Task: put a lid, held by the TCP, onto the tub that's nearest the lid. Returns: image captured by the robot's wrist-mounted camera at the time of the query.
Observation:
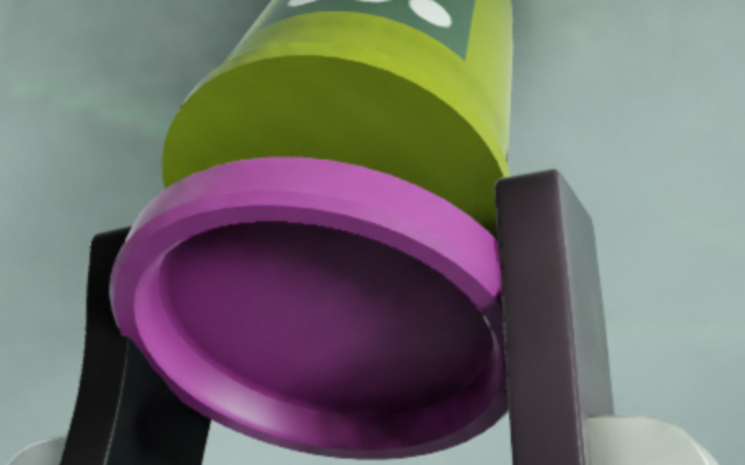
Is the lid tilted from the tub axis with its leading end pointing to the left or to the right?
Left
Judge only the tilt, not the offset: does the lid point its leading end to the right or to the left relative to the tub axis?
Left
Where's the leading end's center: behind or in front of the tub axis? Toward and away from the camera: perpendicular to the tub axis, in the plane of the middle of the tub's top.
Behind
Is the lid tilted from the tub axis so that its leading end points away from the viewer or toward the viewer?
Toward
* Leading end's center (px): (327, 306)
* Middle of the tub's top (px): (332, 204)
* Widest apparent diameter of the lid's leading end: 418 px
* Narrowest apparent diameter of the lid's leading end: 253 px
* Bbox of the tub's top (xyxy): [162, 55, 511, 324]
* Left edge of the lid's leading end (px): (125, 251)
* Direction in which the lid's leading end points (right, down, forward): [0.16, -0.67, 0.73]
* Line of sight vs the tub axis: 44 degrees
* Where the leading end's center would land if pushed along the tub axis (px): (351, 224)
